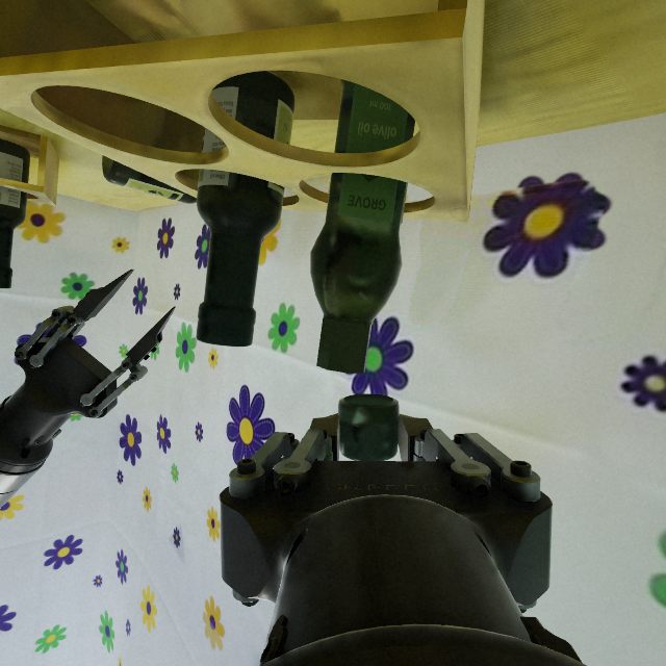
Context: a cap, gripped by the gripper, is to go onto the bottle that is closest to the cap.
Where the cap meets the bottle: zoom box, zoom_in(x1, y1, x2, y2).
zoom_in(290, 310, 480, 500)
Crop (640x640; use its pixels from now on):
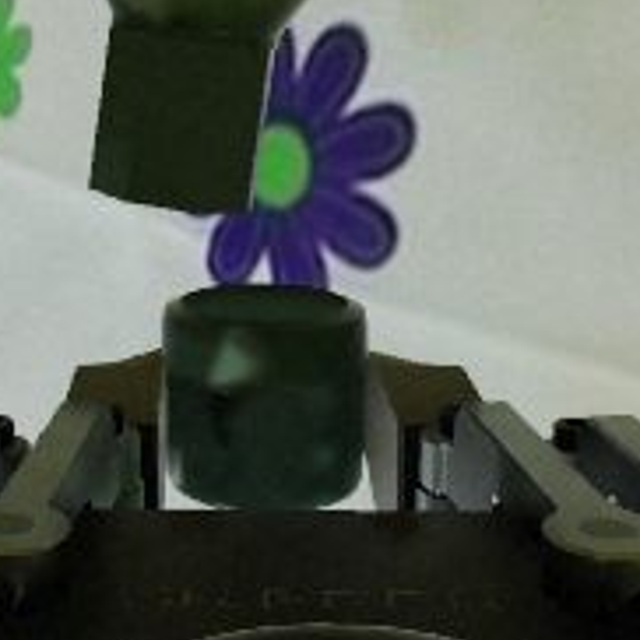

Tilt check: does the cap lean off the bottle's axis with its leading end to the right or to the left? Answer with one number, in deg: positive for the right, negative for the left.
-8

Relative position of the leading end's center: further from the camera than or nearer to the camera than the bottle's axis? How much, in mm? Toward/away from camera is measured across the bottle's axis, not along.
Can't tell exactly from this view: probably between 13.0 mm nearer and 2.0 mm further. A closer look or another angle would help.
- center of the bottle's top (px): (172, 196)
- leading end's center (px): (264, 300)
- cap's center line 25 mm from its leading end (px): (264, 458)
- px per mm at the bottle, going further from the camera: 1.0
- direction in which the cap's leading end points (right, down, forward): [-0.01, -1.00, -0.07]
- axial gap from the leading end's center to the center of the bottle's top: 13.9 mm
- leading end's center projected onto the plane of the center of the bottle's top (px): (276, 212)
